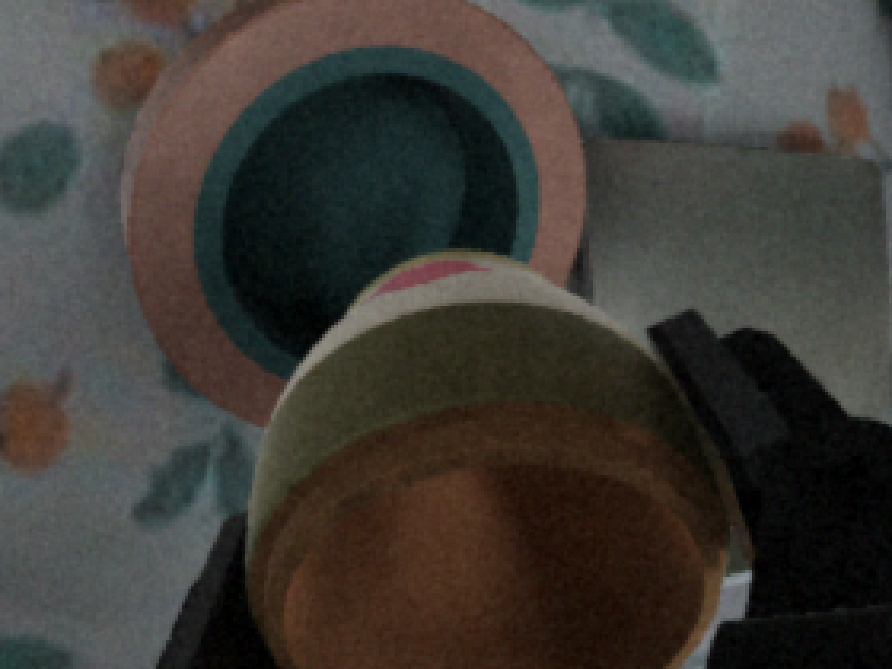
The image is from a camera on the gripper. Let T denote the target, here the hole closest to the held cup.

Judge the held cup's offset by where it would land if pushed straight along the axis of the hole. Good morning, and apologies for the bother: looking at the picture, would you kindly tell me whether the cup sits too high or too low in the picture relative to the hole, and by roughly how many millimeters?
Too low, by 14 mm
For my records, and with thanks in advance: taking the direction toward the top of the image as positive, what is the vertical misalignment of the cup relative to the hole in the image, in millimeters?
-14 mm
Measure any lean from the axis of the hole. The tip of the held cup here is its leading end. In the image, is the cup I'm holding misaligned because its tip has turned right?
Yes
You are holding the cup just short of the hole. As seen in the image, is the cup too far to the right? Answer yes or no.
Yes
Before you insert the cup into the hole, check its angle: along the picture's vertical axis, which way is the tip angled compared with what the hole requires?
Up
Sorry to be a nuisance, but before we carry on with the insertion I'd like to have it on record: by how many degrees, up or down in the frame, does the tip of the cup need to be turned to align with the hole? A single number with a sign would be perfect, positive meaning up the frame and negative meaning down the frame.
-4°
